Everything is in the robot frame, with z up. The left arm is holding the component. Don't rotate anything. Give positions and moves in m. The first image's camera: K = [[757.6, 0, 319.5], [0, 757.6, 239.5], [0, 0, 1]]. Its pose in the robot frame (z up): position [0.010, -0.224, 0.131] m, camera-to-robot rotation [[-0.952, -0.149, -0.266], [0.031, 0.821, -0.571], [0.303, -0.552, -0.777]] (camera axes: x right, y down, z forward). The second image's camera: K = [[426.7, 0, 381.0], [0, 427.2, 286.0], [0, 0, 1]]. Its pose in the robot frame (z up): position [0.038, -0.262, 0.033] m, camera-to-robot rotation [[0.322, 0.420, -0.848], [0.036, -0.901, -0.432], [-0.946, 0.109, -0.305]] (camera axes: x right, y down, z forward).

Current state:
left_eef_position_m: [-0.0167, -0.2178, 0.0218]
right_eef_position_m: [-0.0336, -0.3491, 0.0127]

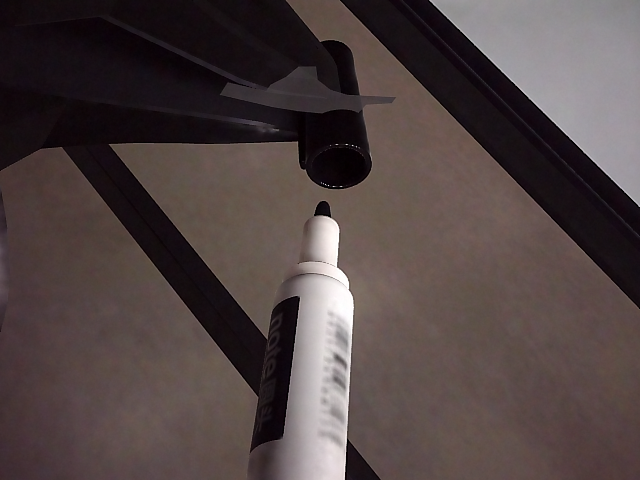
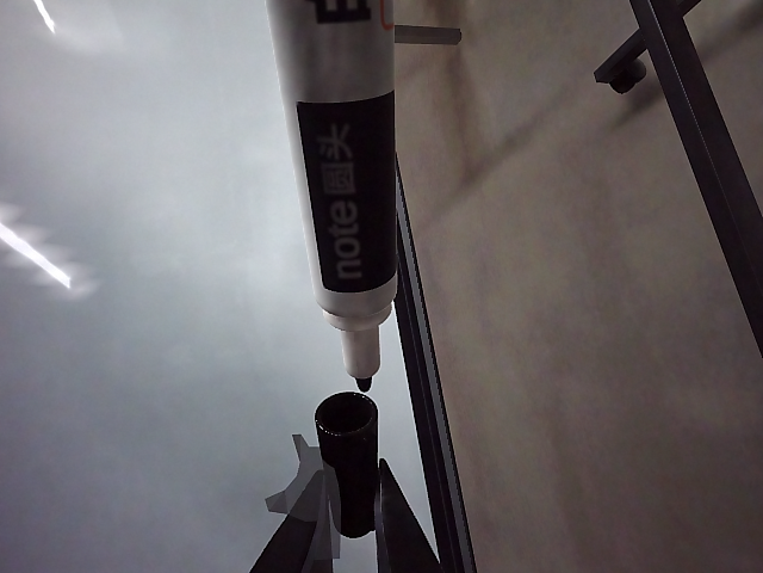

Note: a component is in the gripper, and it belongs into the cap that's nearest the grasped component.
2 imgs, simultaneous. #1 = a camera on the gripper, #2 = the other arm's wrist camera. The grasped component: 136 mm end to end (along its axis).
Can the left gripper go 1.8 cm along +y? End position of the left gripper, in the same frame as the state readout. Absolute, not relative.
[-0.0167, -0.1998, 0.0218]
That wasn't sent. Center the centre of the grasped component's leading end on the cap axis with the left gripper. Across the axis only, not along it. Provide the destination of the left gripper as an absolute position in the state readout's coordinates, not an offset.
[-0.0192, -0.2180, 0.0257]
